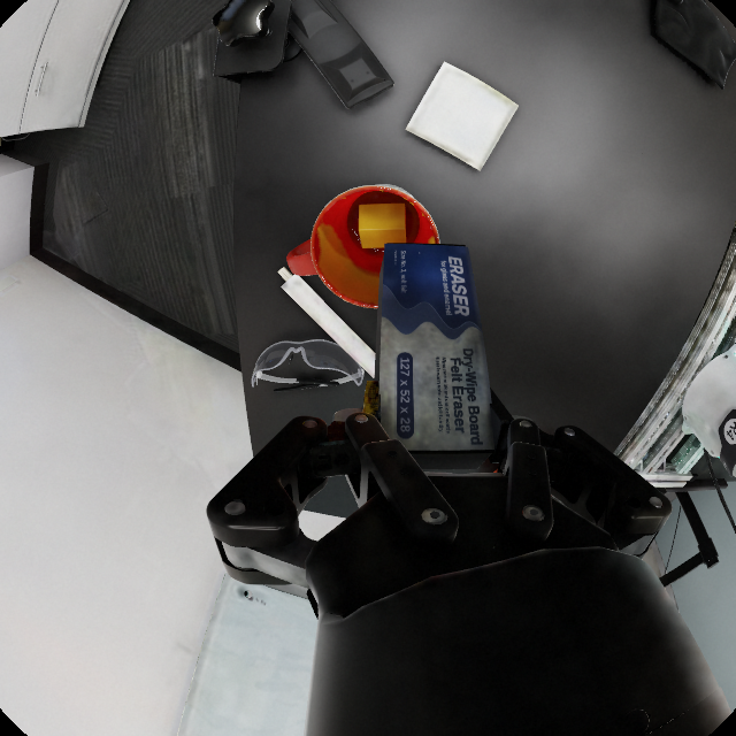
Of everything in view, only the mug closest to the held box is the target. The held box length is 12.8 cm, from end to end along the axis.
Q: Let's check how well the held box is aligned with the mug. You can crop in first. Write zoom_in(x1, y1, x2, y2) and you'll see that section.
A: zoom_in(150, 110, 580, 540)
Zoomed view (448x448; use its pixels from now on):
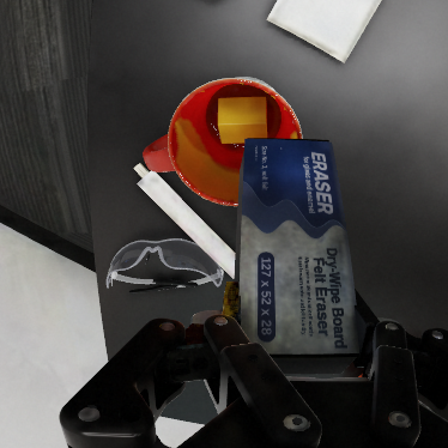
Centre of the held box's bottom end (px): (283, 155)
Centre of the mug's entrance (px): (234, 145)
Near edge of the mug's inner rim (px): (238, 82)
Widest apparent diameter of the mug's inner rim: 127 px
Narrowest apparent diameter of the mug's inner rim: 119 px
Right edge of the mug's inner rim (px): (298, 152)
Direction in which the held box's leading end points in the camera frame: [0.02, -0.86, 0.51]
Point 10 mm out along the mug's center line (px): (232, 149)
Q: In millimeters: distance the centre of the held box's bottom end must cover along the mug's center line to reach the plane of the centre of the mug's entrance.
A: Unclear at this size: about 5 to 30 mm. A closer look would help.
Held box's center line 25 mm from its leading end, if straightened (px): (284, 168)
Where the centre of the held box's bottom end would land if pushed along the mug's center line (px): (282, 148)
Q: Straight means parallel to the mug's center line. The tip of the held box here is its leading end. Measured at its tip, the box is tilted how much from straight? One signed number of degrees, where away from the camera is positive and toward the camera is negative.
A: -24°
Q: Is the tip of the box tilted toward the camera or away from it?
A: toward
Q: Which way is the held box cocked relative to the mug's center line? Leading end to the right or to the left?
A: Left
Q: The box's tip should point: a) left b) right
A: b
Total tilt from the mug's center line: 25°
